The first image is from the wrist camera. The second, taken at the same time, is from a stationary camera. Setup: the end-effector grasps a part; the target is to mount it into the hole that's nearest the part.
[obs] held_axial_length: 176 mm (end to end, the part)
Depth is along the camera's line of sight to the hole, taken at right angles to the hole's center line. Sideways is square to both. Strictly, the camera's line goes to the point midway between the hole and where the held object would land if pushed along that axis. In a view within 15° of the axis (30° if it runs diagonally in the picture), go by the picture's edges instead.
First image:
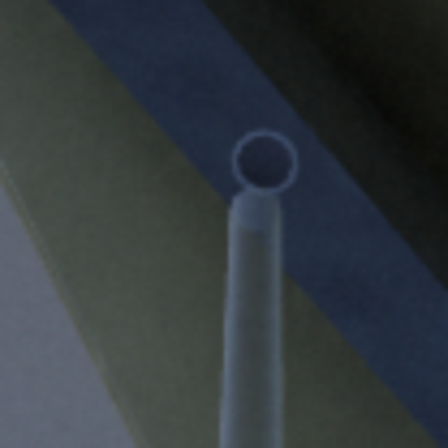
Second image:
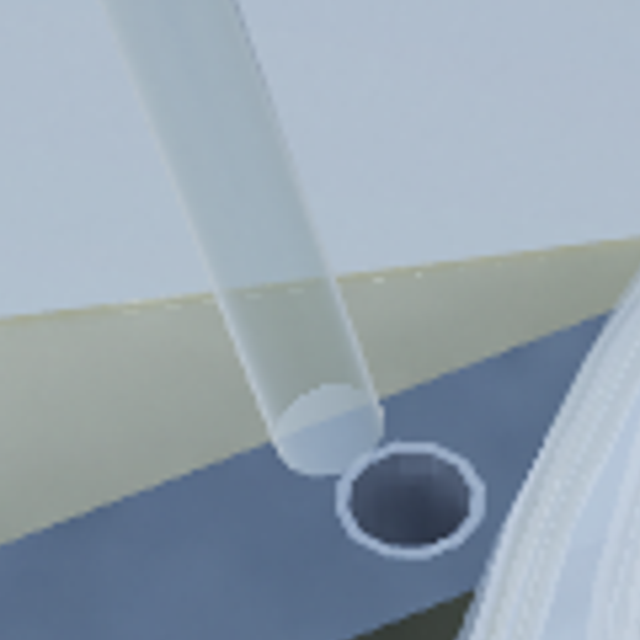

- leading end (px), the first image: (255, 209)
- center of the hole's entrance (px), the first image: (265, 162)
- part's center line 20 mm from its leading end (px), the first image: (254, 296)
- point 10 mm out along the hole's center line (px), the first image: (253, 189)
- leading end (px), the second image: (329, 430)
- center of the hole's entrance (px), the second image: (410, 499)
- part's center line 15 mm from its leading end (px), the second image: (266, 263)
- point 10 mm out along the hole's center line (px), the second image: (410, 378)
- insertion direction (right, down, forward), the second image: [0.04, 0.61, 0.79]
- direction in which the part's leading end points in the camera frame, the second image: [0.23, 0.53, 0.82]
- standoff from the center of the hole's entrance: 3.8 mm
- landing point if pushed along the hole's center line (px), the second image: (330, 474)
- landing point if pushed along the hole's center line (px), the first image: (260, 199)
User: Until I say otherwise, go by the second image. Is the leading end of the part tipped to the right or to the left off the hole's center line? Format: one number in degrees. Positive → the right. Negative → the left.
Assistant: +11
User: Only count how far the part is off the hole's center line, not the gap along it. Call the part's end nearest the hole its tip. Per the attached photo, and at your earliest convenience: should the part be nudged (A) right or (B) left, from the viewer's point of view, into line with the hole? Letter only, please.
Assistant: A
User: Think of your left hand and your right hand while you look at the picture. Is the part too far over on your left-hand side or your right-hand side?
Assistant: It's too far over on the left-hand side.
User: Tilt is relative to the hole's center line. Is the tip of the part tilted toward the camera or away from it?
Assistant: away
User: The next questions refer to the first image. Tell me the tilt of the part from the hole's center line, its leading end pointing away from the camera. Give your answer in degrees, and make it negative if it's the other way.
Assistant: -6
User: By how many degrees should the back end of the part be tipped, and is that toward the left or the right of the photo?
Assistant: 11°, toward the left.
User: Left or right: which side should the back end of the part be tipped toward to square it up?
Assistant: Left
